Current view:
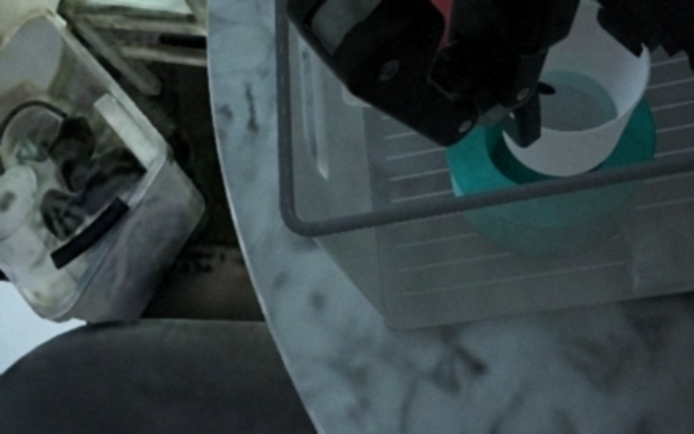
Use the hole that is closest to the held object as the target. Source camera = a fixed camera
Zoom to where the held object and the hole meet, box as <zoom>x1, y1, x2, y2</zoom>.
<zoom>444, 0, 694, 250</zoom>
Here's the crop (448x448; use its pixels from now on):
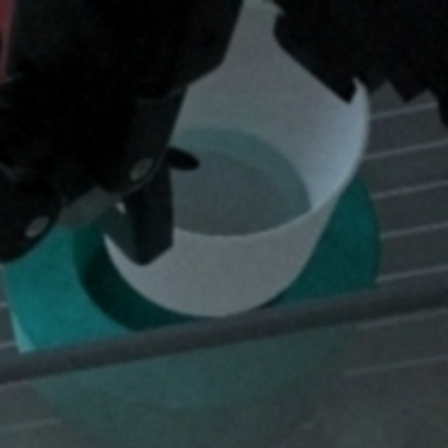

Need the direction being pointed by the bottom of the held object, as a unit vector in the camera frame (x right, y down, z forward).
[0.22, 0.24, 0.95]

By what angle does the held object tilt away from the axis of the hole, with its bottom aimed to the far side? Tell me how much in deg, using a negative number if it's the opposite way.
8

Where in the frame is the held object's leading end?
(208, 219)

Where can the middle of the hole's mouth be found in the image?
(183, 242)

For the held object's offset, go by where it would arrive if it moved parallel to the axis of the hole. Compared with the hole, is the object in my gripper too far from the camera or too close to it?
It's too far from the camera.

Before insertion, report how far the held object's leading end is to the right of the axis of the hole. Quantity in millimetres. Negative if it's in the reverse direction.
4.7

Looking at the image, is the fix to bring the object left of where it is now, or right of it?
The fix is to bring it left.

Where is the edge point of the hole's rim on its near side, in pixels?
(176, 341)

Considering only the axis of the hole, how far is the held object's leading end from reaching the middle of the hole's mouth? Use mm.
3.3 mm

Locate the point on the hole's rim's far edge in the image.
(190, 148)

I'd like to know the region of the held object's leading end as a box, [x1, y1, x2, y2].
[103, 125, 317, 317]

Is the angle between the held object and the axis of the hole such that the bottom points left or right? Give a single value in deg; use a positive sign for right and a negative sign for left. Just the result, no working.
-2

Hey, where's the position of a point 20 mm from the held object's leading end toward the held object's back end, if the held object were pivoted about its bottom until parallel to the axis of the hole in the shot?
(212, 168)

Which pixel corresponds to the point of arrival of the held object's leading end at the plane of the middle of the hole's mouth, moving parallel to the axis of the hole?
(207, 227)

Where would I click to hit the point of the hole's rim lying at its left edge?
(72, 238)

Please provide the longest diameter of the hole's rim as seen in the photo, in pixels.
227

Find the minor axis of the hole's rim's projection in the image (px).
191

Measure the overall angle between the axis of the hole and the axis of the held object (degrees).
9
